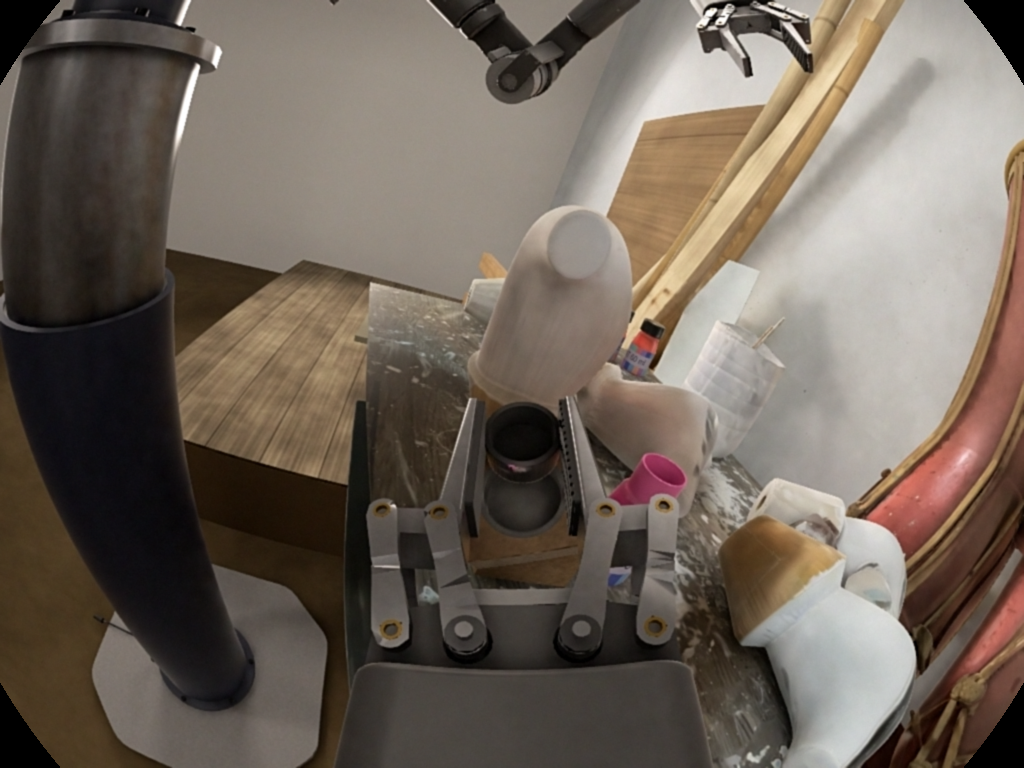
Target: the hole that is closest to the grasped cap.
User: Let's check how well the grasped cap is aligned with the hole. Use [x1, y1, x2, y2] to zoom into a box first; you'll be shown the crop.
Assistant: [400, 360, 620, 580]
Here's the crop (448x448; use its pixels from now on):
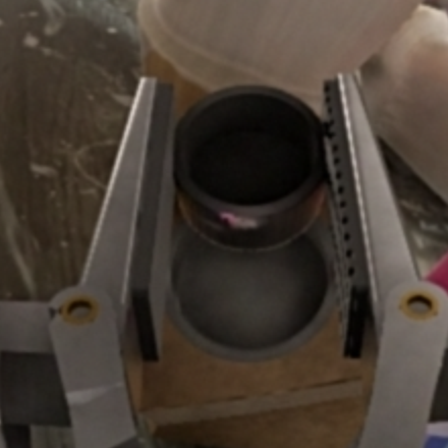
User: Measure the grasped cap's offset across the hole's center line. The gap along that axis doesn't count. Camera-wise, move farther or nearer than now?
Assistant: Nearer
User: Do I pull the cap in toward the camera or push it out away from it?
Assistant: Pull it in toward the camera, 18.2 mm.
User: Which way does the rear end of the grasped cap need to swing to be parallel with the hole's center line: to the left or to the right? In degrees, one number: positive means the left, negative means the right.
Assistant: 4
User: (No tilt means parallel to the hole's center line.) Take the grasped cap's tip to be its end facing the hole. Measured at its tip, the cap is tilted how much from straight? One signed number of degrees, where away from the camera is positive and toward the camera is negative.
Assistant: -7°
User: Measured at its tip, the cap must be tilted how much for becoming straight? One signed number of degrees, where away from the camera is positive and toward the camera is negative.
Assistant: +7°
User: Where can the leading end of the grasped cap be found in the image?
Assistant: (250, 187)
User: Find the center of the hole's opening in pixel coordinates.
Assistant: (249, 272)
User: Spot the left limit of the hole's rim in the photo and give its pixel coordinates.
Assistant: (171, 287)
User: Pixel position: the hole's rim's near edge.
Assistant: (264, 348)
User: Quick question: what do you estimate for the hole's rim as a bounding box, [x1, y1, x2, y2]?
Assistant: [170, 200, 328, 349]
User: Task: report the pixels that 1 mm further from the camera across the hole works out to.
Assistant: 4.0
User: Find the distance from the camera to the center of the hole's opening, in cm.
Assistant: 20.0 cm
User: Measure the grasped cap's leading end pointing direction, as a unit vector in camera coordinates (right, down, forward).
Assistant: [0.04, 0.65, 0.76]
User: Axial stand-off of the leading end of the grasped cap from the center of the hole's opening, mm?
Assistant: 8.0 mm
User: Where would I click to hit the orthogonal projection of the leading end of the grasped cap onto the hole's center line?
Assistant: (247, 262)
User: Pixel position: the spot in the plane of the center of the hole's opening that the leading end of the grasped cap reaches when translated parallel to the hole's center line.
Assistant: (252, 200)
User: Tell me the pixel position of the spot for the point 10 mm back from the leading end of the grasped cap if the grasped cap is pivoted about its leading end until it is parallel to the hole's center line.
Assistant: (247, 170)
